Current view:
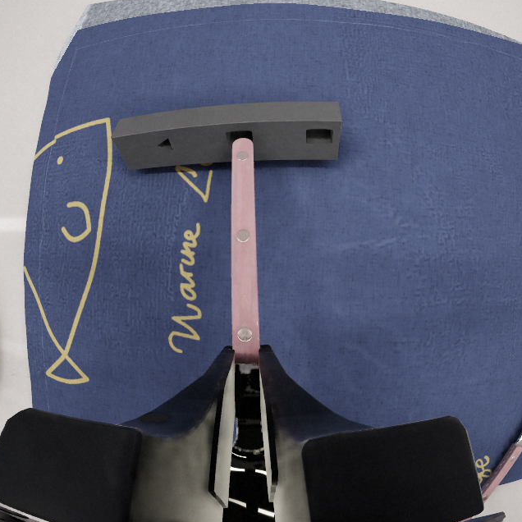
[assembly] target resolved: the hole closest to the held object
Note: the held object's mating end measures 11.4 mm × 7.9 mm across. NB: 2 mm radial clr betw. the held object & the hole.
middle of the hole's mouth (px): (239, 138)
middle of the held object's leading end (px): (242, 141)
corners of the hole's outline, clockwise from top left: (225, 131), (251, 130), (253, 145), (228, 146)
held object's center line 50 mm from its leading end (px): (243, 221)
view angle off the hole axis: 42 degrees
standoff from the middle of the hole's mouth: 9 mm
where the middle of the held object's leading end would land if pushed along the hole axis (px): (244, 130)
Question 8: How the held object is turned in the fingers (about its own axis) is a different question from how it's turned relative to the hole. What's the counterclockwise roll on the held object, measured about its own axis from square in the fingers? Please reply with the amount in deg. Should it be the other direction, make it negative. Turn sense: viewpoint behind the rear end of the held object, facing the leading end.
0
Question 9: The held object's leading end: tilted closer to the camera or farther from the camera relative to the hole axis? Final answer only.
closer
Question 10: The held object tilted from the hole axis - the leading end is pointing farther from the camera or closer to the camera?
closer
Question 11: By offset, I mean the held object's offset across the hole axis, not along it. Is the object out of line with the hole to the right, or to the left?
right
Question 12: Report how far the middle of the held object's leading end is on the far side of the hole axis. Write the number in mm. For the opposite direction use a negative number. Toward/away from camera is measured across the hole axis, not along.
-6
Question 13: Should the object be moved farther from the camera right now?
Yes
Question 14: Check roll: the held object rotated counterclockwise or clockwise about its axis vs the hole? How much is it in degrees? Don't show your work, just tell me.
clockwise, 6 degrees
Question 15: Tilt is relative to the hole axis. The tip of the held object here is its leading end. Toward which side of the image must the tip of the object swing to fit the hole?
Right
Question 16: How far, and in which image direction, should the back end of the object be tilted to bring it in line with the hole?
6° to the left
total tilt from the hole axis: 9 degrees
